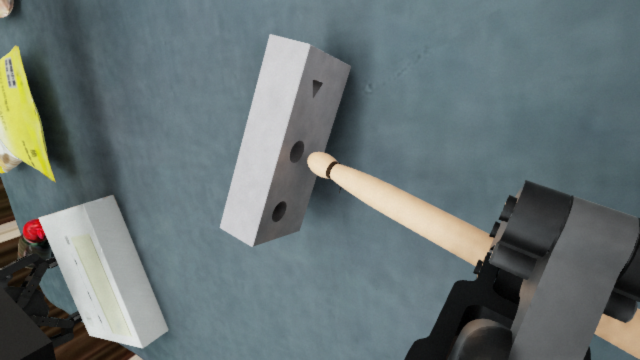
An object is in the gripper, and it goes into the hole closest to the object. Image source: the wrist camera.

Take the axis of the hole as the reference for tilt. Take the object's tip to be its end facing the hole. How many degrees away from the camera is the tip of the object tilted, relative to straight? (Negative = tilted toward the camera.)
10°
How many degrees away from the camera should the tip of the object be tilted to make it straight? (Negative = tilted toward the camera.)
-10°
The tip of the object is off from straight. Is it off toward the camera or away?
away
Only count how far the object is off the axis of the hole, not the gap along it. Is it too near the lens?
Yes
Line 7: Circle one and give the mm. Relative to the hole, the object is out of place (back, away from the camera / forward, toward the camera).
Forward, toward the camera, 2.8 mm
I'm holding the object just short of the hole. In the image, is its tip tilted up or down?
Up
